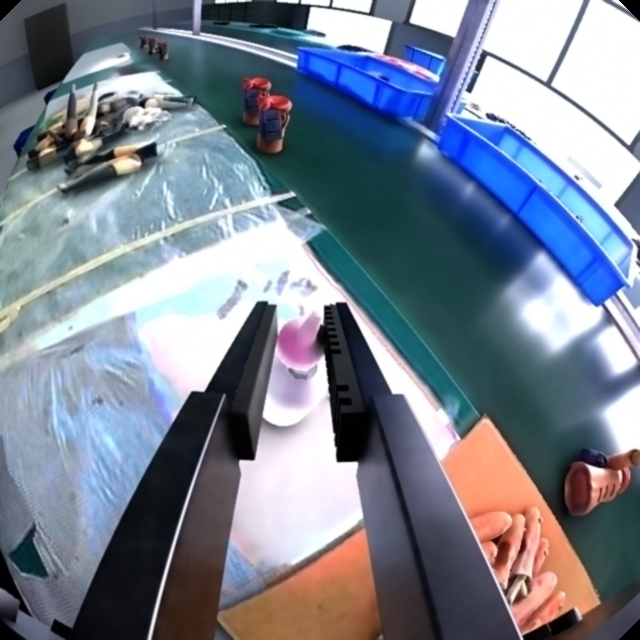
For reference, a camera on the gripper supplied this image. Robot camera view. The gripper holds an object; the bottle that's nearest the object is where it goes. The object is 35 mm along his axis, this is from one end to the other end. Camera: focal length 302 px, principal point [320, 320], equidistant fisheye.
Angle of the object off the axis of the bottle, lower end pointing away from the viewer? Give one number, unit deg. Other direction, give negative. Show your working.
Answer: Lower end at [299, 347]
30 mm back along its center line: [313, 319]
If it were straight, that would be at [311, 296]
The difference has a component of 19.4 px toward the viewer
At about 3.2 px/mm, that's 19.4 / 3.2 = 6.1 mm
Its rear end leans asin(6.1 / 30) = 12° that way, so its lower end points away from the viewer
=> +12

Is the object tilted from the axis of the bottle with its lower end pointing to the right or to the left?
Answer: Left

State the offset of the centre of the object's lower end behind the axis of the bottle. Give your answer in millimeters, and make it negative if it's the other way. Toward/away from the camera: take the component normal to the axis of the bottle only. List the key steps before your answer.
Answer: Lower end at [299, 347], bottle at [303, 361]
Gap along the axis ≈ 28.2 mm
Pushed straight on, it lands at [292, 375]
Its miss has a component of 16.0 px toward the viewer
Scale that way ≈ 2.11 px/mm
Offset = 16.0 / 2.11 = 7.6 mm
=> -7.6
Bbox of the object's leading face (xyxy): [275, 324, 323, 370]
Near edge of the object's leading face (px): [293, 369]
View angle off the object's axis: 15°
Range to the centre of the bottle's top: 13.4 cm
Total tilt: 12°
